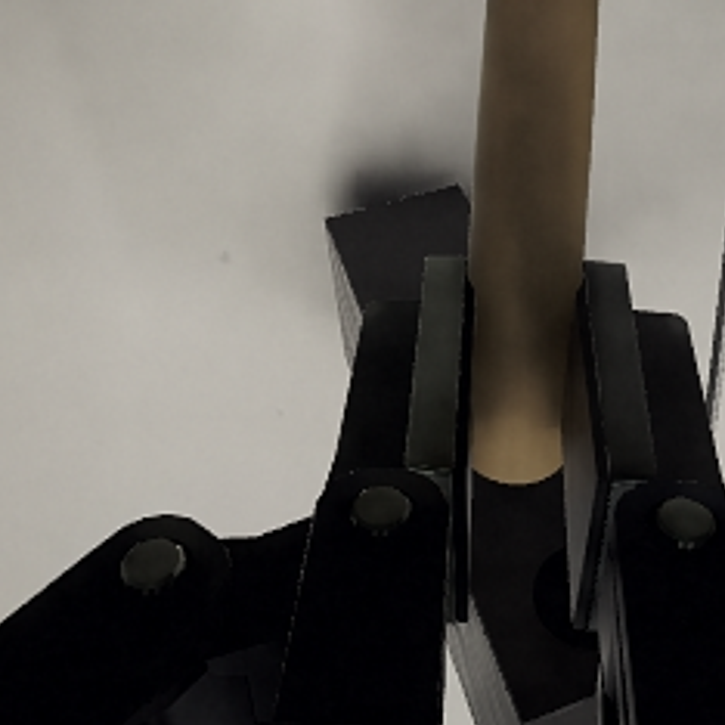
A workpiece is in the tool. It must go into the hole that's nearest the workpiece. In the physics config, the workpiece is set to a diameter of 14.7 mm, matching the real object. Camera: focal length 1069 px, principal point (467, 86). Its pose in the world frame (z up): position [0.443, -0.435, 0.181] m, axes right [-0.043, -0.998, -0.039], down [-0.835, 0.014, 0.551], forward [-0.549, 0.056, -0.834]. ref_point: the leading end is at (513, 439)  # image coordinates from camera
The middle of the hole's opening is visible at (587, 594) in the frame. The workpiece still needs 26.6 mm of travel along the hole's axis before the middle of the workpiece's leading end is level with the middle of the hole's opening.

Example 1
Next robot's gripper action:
Tilt the workpiece's back end 3.7 degrees left and 5.0 degrees to the near side, pivoting on its leading end. Shift the workpiece 10.1 mm right and 5.2 mm to the near side. Then guide it straight in.
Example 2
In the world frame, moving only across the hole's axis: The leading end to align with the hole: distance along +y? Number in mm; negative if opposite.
-10.0
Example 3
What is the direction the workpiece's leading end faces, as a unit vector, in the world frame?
[-0.99, 0.07, 0.09]
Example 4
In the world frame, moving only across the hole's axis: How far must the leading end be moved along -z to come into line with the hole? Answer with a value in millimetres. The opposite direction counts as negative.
-5.4
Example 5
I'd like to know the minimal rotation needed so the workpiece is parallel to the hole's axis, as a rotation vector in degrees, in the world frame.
[0, -5, 4]
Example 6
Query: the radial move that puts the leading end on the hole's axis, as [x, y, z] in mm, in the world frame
[0.0, -10.0, 5.4]
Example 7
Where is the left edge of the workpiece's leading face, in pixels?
(458, 435)
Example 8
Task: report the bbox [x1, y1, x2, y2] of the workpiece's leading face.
[458, 399, 569, 483]
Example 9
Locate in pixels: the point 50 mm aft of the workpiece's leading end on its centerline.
(535, 113)
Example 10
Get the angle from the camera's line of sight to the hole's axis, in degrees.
31.4 degrees
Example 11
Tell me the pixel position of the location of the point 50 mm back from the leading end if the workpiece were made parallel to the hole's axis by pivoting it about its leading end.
(504, 134)
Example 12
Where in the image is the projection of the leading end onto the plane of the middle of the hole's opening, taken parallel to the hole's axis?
(517, 558)
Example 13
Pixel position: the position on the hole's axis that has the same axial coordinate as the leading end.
(591, 475)
